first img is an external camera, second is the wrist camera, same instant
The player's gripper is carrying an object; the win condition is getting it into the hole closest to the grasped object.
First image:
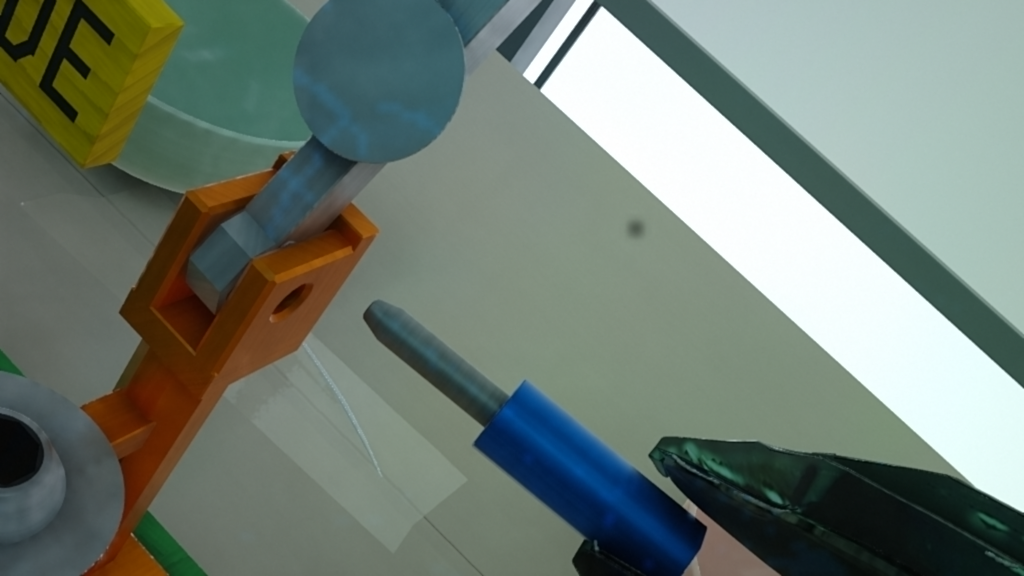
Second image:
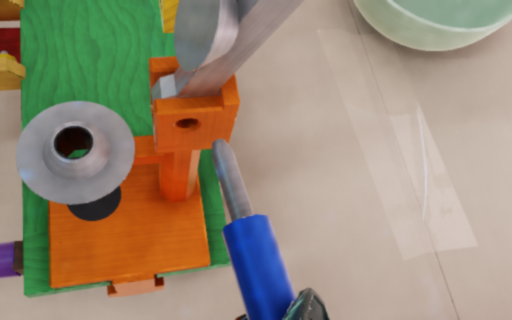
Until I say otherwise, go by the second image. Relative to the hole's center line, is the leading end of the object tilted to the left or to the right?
Left
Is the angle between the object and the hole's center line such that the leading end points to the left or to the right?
Left
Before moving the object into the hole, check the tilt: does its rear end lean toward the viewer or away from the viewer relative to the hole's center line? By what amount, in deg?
1.9 deg toward
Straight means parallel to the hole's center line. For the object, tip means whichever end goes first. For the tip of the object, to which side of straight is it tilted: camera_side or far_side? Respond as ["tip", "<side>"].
["tip", "far_side"]
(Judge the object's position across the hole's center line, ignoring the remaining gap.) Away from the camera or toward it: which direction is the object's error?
Toward the camera.
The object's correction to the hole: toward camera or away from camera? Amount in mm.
Away from camera, 2.7 mm.
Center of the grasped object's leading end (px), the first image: (369, 307)
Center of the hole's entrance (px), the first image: (291, 301)
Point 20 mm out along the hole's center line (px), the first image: (386, 400)
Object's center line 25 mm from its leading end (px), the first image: (500, 414)
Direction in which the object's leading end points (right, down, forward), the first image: [-0.78, -0.63, 0.06]
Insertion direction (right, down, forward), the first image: [-0.70, -0.70, 0.14]
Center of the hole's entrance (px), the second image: (187, 124)
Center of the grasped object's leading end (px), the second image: (218, 141)
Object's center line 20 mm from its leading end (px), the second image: (239, 207)
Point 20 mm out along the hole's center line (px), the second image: (196, 191)
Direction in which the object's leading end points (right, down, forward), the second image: [-0.31, -0.88, 0.37]
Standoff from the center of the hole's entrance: 7.7 mm
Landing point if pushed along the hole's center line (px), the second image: (214, 116)
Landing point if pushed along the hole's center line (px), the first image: (334, 271)
